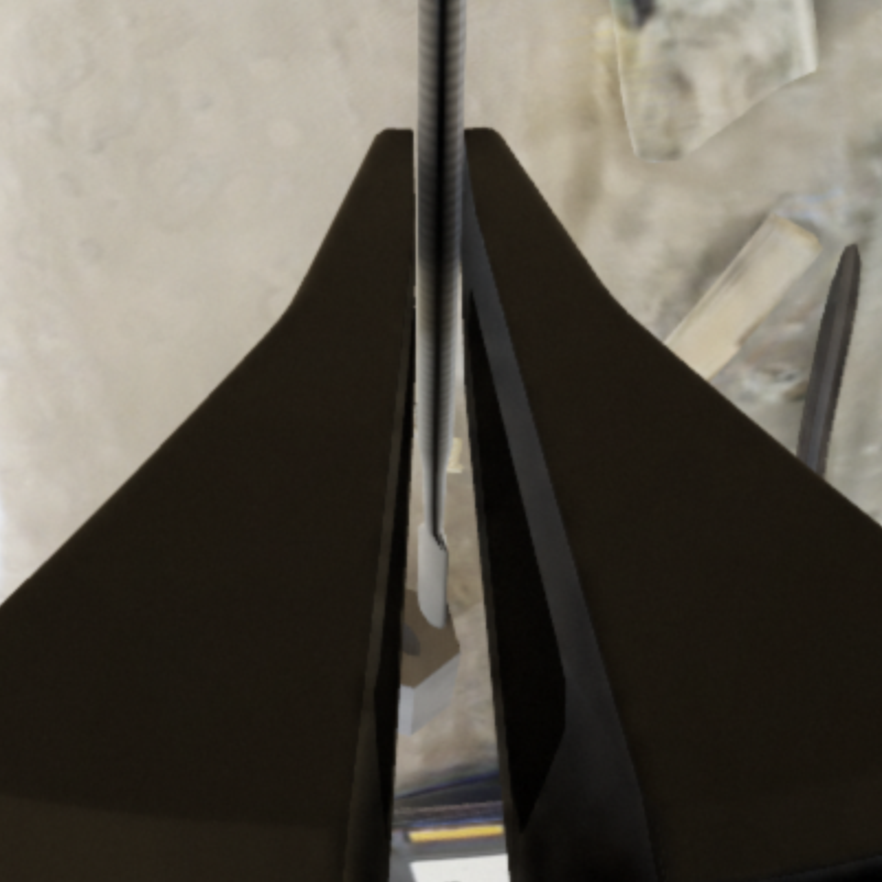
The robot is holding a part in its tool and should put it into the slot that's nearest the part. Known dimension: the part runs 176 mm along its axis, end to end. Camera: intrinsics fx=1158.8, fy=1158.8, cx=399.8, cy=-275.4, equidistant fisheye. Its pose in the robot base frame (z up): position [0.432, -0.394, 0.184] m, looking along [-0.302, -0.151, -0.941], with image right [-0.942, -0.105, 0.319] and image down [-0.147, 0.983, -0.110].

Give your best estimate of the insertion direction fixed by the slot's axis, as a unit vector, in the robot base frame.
[-0.27, 0.79, -0.55]

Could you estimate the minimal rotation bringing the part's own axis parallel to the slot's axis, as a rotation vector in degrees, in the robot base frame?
[-7, -1, 2]

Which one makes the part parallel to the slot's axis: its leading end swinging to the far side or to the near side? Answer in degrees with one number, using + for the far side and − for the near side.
8

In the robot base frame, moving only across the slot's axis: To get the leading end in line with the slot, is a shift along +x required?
Yes

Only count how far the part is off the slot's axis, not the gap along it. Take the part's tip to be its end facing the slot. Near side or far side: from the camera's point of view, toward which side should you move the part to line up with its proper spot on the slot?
Near side

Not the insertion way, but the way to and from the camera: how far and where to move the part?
1.8 mm closer to the camera

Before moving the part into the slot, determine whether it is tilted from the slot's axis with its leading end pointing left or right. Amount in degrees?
Right, 1 degree
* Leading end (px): [431, 622]
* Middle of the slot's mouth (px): [401, 635]
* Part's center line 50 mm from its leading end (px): [434, 458]
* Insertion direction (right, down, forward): [-0.01, 0.88, 0.48]
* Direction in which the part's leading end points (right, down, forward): [0.01, 0.93, 0.36]
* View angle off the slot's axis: 16 degrees
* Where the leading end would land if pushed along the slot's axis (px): [430, 626]
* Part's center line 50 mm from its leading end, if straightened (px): [442, 506]
